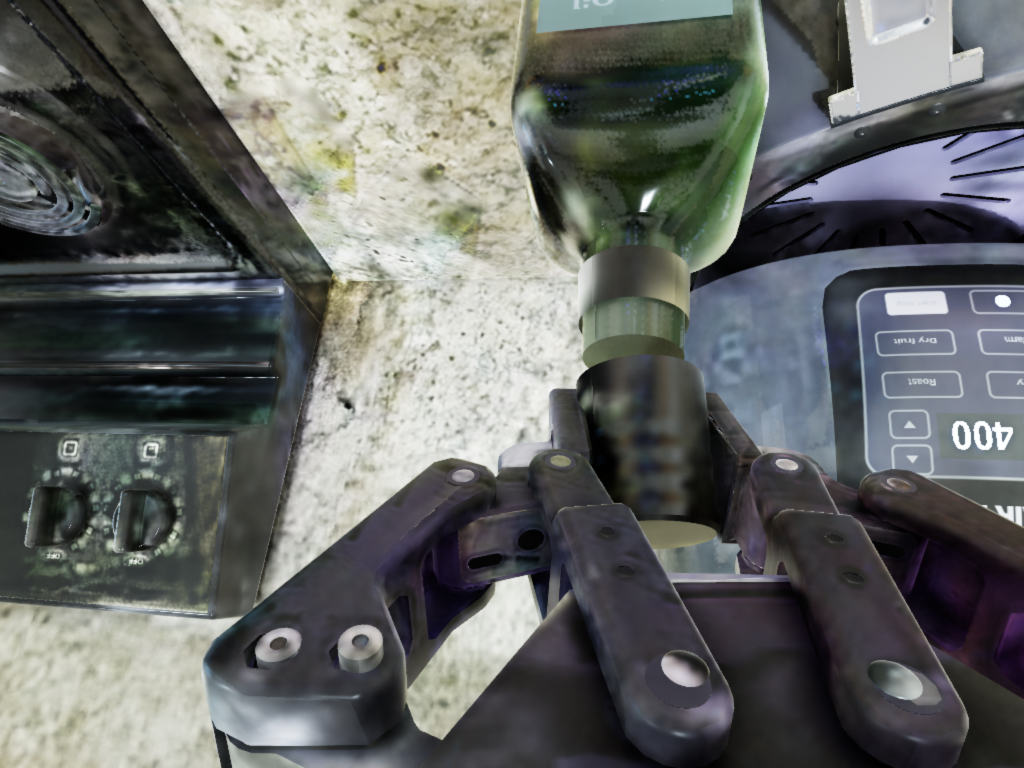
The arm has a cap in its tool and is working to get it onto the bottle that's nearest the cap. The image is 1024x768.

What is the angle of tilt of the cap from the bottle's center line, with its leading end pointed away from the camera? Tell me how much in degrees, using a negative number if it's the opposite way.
1
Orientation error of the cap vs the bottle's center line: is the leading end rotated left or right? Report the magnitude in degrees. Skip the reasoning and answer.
4 degrees left
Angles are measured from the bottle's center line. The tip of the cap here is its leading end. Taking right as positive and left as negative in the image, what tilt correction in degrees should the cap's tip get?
4°
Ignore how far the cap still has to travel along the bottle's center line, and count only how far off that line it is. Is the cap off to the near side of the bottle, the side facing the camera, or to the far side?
near
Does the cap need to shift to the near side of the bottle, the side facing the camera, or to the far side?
far
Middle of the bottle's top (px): (632, 358)
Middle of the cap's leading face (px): (638, 384)
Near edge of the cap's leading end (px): (639, 354)
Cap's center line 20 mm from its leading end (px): (644, 461)
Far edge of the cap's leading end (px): (638, 408)
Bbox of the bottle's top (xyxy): [581, 333, 685, 380]
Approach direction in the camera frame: [0.08, -0.91, 0.41]
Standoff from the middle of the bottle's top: 14 mm
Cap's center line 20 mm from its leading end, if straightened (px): (638, 461)
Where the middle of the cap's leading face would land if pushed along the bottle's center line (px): (638, 335)
